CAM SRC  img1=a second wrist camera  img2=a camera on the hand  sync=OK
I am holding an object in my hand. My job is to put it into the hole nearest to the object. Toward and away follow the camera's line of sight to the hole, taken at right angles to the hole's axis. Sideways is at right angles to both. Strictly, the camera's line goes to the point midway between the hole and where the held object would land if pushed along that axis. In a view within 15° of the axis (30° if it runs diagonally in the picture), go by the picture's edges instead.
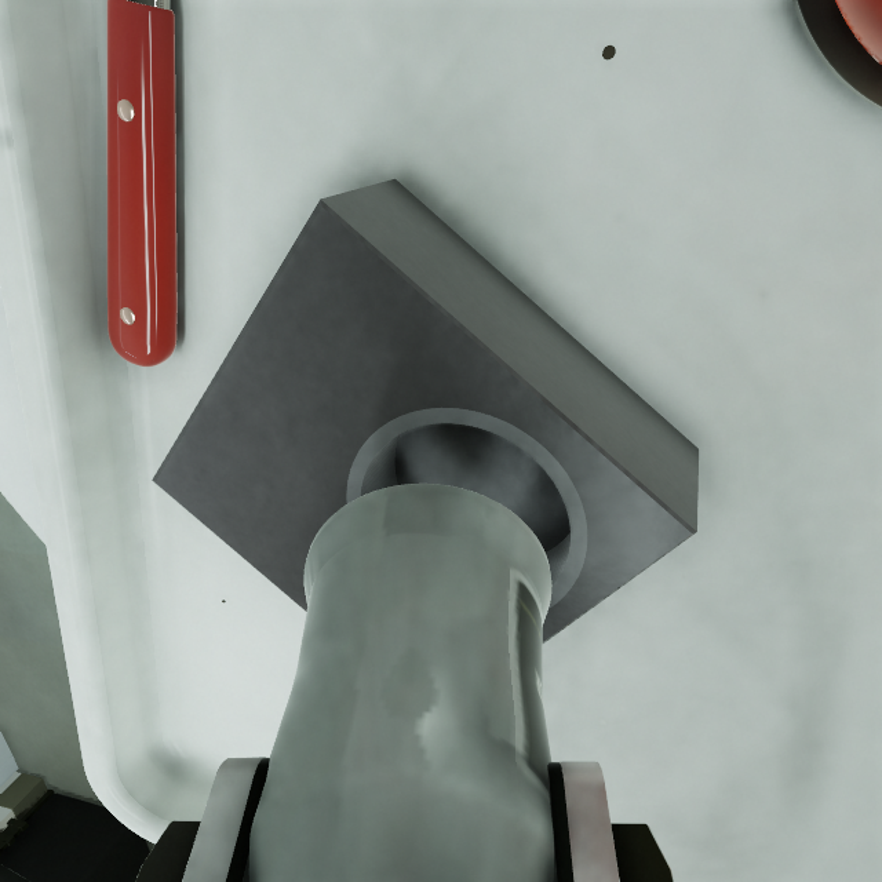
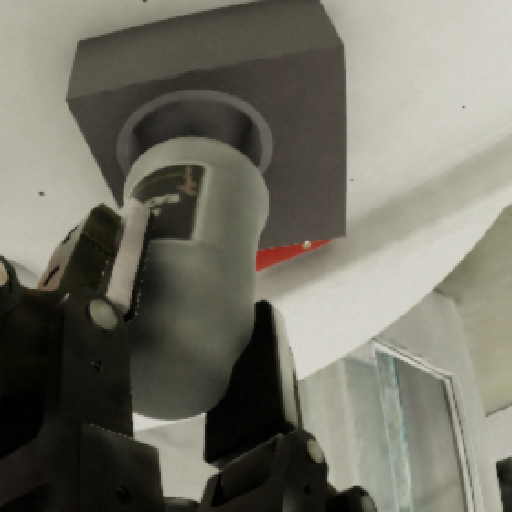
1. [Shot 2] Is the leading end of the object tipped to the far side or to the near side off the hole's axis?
far side
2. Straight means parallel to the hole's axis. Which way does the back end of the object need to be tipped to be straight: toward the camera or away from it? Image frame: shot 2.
The back end needs to be tipped away from the camera.
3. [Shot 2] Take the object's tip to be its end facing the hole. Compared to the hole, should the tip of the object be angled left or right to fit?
Left.
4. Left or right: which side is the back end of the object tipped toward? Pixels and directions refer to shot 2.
Left
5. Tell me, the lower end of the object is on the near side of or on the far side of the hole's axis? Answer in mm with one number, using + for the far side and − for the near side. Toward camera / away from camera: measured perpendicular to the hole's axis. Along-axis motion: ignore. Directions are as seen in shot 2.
+0.4
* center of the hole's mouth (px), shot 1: (460, 523)
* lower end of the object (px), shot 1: (428, 579)
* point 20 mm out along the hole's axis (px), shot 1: (428, 580)
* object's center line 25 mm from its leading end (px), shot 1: (418, 694)
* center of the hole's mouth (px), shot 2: (195, 153)
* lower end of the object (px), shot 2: (196, 200)
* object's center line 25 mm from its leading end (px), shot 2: (186, 251)
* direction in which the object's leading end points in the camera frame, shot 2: [0.21, -0.63, 0.75]
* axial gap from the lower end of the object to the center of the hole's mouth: 20.6 mm
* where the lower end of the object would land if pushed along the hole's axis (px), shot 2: (193, 154)
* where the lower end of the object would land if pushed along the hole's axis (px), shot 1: (461, 521)
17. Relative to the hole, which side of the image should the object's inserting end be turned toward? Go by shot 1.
Right
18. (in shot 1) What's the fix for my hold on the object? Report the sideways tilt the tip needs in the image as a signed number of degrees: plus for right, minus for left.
17.0°
